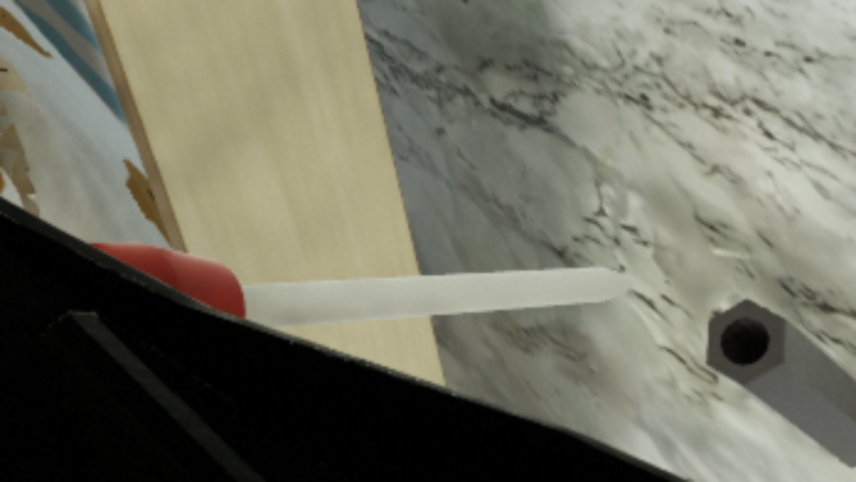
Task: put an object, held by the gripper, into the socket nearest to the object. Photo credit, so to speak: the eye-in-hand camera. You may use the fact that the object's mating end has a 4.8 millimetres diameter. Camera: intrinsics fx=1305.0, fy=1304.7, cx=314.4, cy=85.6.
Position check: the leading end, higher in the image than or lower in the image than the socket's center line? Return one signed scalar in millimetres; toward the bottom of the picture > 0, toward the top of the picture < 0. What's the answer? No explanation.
+1.7

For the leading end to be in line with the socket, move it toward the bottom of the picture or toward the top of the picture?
up

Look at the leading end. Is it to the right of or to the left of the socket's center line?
left

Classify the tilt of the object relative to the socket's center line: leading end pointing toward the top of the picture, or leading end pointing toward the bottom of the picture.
up

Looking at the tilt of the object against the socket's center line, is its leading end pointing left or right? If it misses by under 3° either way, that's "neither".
right

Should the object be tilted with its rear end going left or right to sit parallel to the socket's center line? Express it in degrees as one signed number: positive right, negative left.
+9

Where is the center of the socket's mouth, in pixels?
(744, 341)

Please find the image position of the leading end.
(631, 282)

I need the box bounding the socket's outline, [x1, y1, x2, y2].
[720, 317, 768, 365]

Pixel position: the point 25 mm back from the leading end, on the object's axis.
(534, 288)

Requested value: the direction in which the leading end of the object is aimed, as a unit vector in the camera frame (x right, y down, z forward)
[0.70, 0.07, 0.72]

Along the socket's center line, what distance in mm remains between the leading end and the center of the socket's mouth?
34.1 mm

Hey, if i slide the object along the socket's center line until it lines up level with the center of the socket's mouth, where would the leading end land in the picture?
(726, 356)
